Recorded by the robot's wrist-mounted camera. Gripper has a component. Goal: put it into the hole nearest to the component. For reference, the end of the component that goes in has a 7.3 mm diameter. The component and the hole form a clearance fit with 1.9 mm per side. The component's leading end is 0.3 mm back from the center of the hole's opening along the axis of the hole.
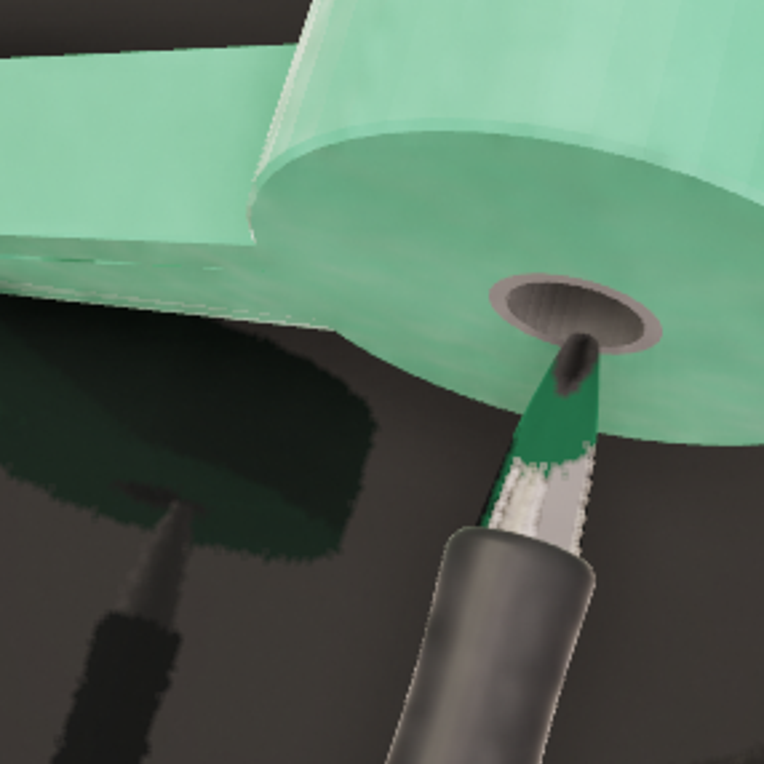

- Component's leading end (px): [584, 338]
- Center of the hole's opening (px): [575, 315]
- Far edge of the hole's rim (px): [568, 342]
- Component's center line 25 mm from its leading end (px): [499, 638]
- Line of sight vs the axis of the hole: 67 degrees
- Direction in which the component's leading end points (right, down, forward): [0.27, -0.93, 0.26]
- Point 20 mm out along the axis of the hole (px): [514, 558]
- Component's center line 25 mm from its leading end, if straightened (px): [509, 639]
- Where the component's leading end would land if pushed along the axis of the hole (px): [585, 335]

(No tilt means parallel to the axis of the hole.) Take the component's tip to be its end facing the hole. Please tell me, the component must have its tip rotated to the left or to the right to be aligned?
To the left.

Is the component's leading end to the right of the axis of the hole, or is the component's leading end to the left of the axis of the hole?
Right

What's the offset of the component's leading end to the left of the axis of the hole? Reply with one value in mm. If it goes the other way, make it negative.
-1

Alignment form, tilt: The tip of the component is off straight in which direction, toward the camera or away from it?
The tip is off straight by 2° toward the camera.

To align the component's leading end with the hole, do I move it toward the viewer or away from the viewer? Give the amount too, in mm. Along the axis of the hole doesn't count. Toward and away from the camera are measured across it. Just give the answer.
Toward, 3 mm
